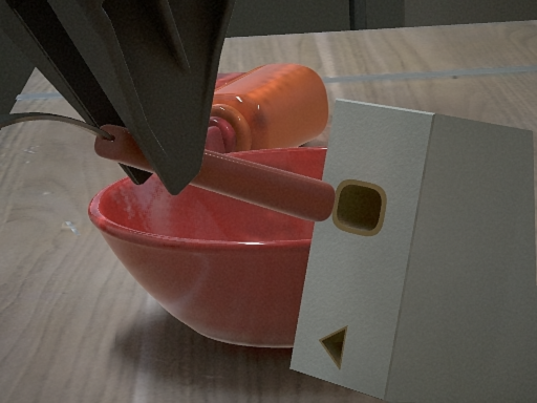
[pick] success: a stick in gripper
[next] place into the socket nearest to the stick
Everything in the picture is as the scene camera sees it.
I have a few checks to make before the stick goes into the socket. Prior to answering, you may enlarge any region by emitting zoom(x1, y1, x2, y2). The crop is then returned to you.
zoom(90, 30, 420, 360)
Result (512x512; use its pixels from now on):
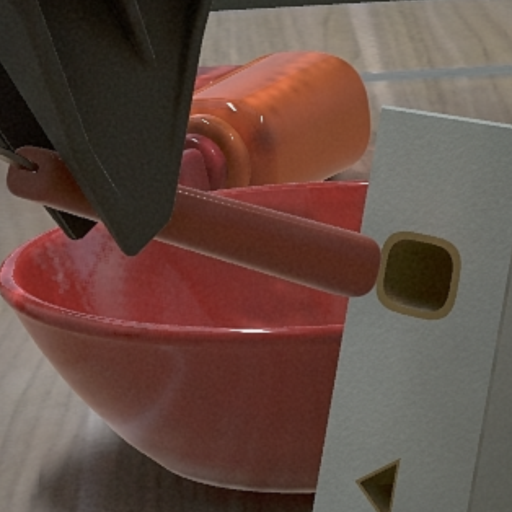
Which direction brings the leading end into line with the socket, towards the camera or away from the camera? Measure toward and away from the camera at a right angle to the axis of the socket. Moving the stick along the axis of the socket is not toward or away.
towards
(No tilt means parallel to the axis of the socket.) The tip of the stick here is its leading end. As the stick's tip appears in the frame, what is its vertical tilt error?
Tip tilted down
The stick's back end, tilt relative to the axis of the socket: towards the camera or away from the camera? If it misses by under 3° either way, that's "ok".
ok
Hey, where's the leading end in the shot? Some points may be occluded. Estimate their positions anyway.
(356, 266)
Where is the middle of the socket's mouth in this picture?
(417, 275)
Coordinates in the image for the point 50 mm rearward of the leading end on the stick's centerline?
(172, 216)
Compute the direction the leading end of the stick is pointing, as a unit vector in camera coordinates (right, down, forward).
[0.74, 0.20, 0.65]
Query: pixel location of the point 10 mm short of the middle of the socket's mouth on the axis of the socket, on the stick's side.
(382, 270)
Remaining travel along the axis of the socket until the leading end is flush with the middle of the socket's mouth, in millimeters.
15.9 mm
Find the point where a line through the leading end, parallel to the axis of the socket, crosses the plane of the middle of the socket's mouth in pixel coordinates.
(412, 274)
